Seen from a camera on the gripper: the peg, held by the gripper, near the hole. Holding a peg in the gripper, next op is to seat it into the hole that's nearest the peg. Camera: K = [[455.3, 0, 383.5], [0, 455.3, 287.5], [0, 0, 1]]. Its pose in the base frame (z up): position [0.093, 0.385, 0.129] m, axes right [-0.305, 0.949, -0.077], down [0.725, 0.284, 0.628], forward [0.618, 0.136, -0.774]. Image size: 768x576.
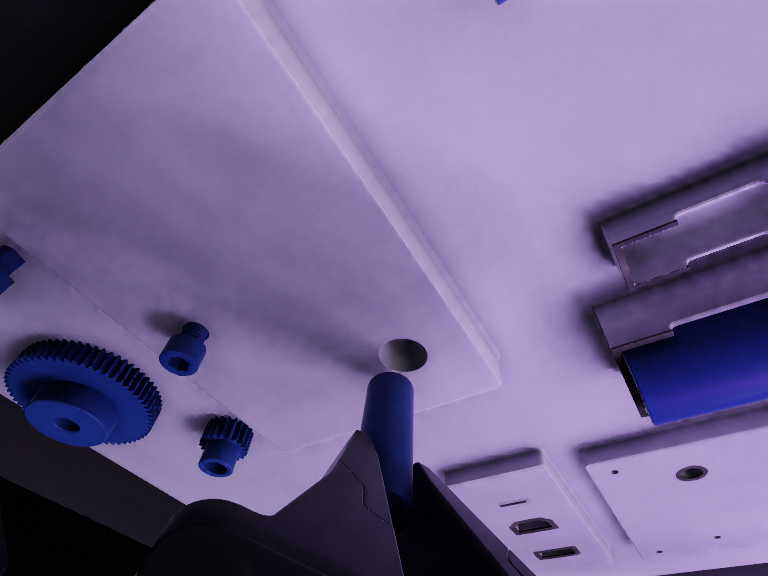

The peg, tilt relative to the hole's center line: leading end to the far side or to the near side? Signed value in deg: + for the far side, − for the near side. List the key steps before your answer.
Leading end at (390, 390)
30 mm back along its center line: (384, 455)
If it were straight, that would be at (383, 473)
The difference has a component of 14.3 px to the near side
At about 1.86 px/mm, that's 14.3 / 1.86 = 7.7 mm
Its rear end leans asin(7.7 / 30) = 15° that way, so its leading end points to the far side
So: +15
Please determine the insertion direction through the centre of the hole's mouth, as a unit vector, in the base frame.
[0.00, 0.00, -1.00]
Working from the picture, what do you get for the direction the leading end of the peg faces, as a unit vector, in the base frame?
[0.25, 0.07, -0.97]
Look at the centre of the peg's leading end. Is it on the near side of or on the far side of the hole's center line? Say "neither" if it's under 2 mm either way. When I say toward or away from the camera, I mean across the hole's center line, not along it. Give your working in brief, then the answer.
Leading end at (390, 390), hole at (403, 356)
Gap along the axis ≈ 10.2 mm
Pushed straight in, it lands at (392, 367)
Its miss has a component of 12.4 px to the far side
Scale that way ≈ 1.9 px/mm
Offset = 12.4 / 1.9 = 6.5 mm
So: far side
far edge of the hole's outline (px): (401, 372)
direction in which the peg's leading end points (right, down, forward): [0.07, -0.41, 0.91]
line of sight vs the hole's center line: 47°
